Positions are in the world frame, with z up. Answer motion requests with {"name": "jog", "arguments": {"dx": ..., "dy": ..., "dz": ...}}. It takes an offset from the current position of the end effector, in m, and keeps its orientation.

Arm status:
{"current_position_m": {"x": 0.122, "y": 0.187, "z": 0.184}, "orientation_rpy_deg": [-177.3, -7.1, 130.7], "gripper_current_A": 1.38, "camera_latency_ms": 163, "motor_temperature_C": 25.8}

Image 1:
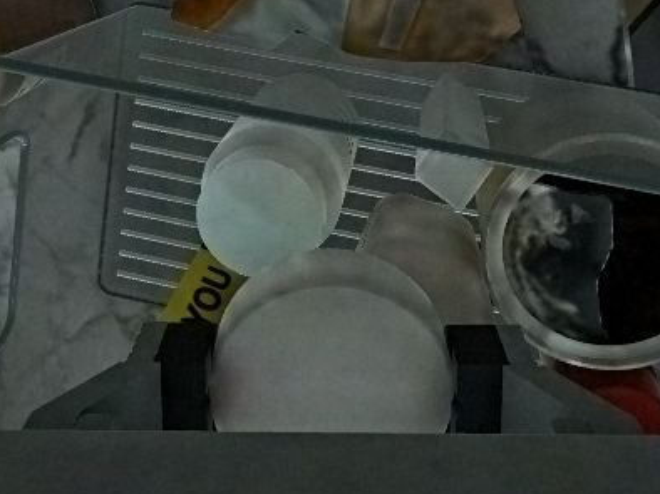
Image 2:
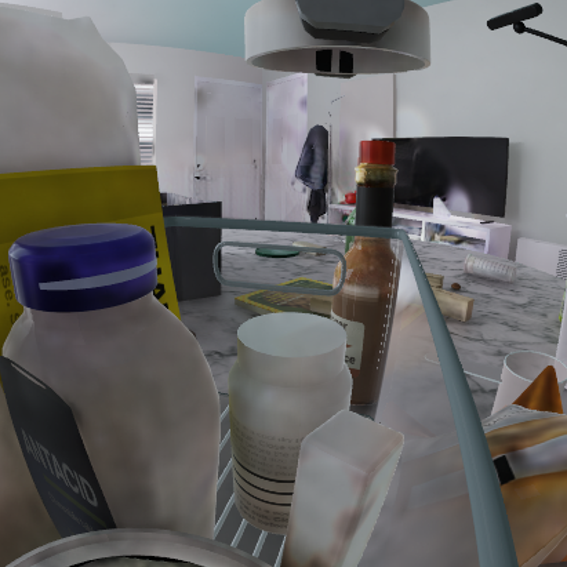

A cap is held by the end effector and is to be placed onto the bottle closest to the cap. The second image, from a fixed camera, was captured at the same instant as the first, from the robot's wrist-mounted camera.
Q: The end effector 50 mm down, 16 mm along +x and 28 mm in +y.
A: {"name": "jog", "arguments": {"dx": 0.016, "dy": 0.028, "dz": -0.050}}
